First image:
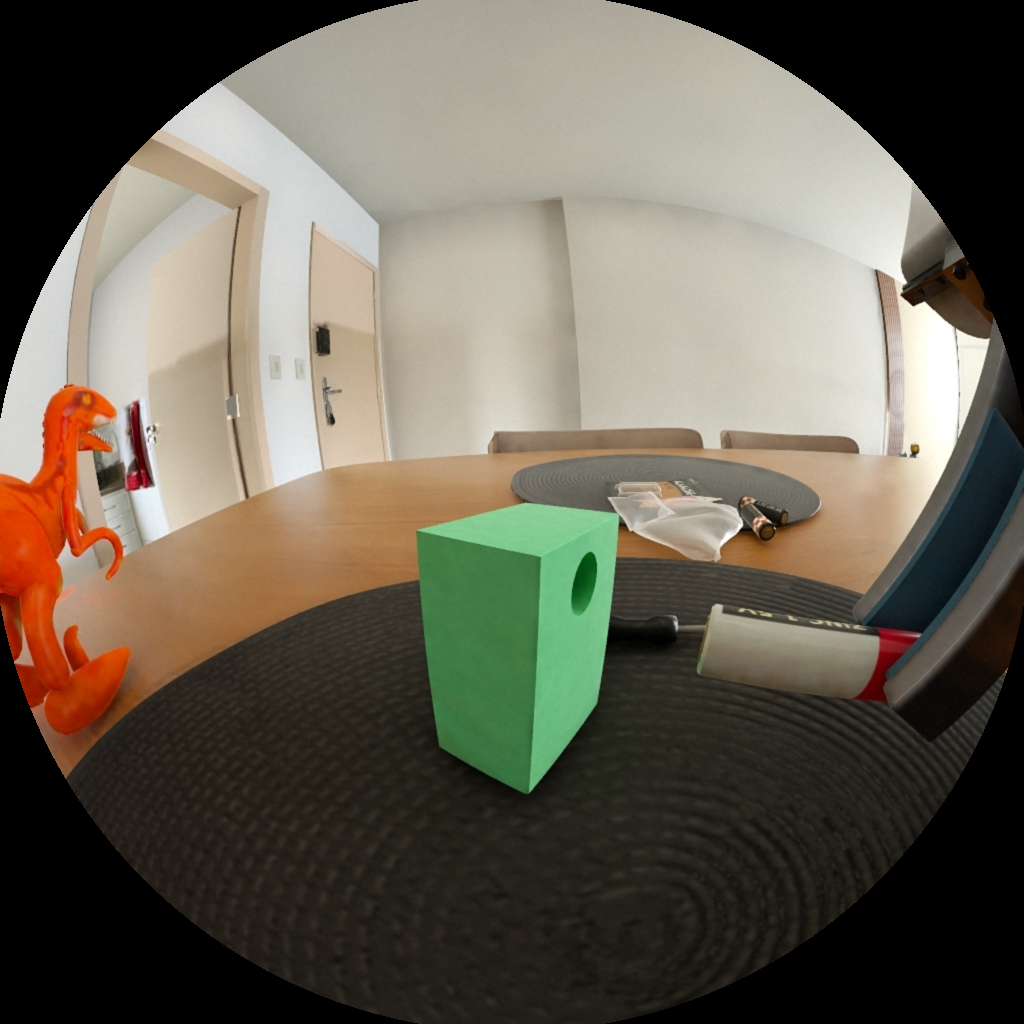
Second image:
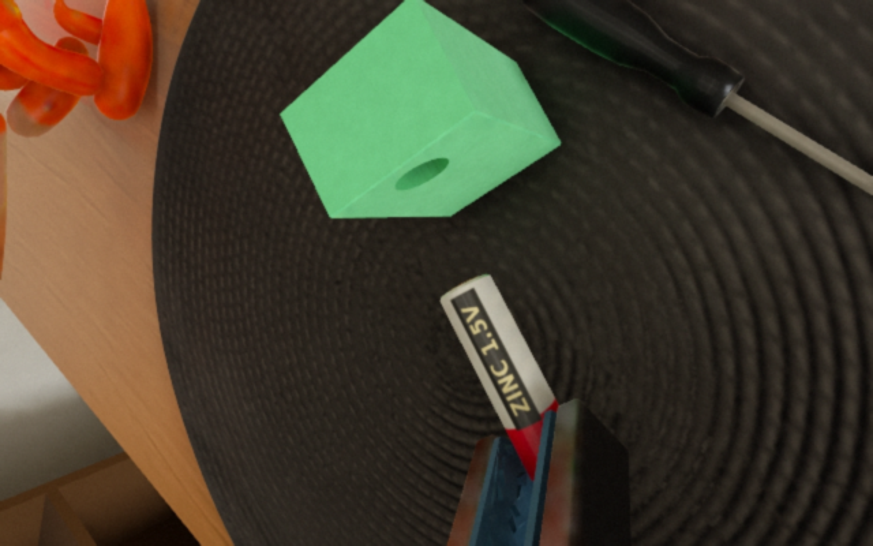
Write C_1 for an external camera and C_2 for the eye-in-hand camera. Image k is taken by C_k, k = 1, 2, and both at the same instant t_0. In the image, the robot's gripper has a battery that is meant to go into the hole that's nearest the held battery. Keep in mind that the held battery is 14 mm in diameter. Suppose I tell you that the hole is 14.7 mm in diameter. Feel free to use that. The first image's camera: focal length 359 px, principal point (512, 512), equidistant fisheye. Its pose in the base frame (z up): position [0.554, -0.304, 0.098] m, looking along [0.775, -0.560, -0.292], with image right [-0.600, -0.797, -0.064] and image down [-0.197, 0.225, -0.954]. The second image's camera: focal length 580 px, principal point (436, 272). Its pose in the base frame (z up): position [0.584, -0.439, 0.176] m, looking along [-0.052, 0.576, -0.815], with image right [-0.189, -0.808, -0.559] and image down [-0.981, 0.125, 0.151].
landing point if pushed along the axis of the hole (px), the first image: (573, 610)
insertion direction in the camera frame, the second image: [-0.45, -0.88, 0.14]
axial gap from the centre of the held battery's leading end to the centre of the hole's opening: 28.1 mm
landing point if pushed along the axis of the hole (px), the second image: (413, 187)
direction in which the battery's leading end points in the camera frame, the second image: [-0.45, -0.88, 0.14]
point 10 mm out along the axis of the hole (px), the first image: (627, 592)
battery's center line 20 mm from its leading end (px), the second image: (500, 357)
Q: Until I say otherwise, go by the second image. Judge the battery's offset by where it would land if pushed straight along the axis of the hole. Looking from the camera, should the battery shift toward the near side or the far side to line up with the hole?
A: Near side
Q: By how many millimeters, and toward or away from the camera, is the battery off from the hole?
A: 6.1 mm away from the camera.
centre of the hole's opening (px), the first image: (585, 584)
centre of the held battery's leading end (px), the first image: (703, 638)
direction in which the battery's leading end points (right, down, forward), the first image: [-0.83, -0.12, 0.54]
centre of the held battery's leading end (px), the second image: (463, 284)
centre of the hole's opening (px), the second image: (422, 174)
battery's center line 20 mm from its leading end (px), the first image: (797, 654)
